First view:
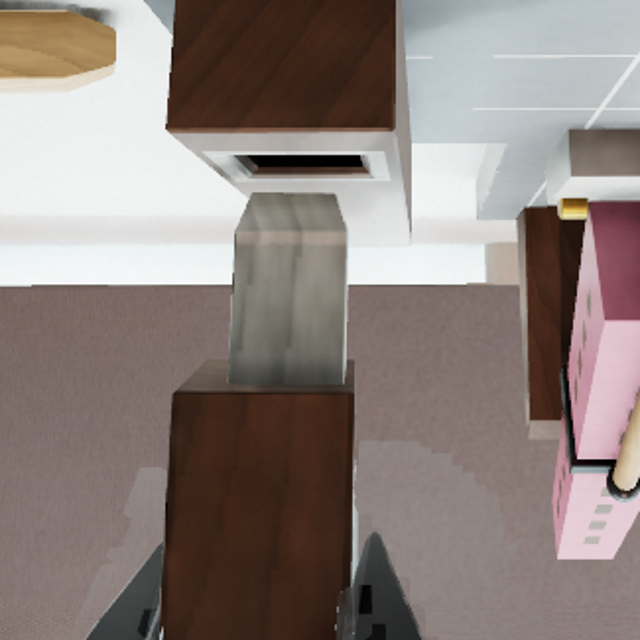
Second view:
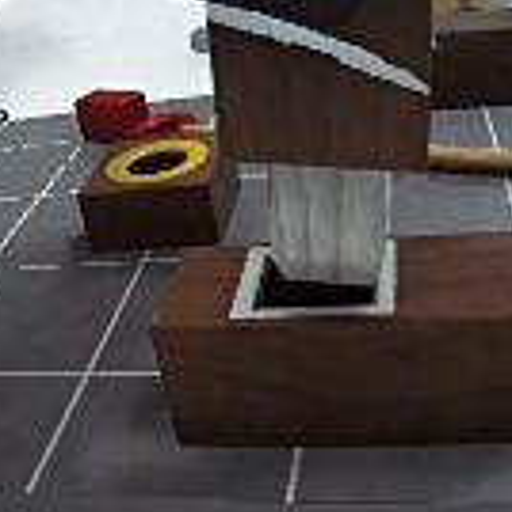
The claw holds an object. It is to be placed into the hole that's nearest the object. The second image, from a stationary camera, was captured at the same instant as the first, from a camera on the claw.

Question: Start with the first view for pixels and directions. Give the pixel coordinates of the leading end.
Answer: (296, 193)
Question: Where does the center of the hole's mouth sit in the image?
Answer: (304, 167)
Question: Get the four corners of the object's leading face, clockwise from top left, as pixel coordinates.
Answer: (245, 192), (340, 193), (342, 194), (255, 193)
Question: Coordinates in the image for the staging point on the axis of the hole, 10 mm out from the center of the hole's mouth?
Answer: (300, 279)
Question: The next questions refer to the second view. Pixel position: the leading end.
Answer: (332, 264)
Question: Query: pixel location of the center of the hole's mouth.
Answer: (316, 277)
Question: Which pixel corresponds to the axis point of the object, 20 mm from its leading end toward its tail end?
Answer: (331, 95)
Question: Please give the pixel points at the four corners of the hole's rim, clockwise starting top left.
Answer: (266, 255), (375, 250), (373, 302), (252, 307)
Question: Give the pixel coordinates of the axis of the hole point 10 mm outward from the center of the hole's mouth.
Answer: (306, 199)
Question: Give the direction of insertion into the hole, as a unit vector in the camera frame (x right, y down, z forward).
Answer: [0.24, 0.84, 0.49]
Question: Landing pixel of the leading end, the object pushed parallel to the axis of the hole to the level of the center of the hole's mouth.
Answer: (333, 280)
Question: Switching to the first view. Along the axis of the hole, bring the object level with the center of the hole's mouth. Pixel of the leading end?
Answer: (297, 170)
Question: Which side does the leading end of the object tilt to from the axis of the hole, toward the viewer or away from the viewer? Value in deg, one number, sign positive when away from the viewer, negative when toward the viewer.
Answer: -7
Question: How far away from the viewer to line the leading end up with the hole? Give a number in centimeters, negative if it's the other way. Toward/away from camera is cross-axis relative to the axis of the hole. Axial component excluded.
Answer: -0.21
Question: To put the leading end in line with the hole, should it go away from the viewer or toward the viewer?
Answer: Toward
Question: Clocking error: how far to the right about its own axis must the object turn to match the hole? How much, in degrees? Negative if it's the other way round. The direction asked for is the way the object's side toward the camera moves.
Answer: -3
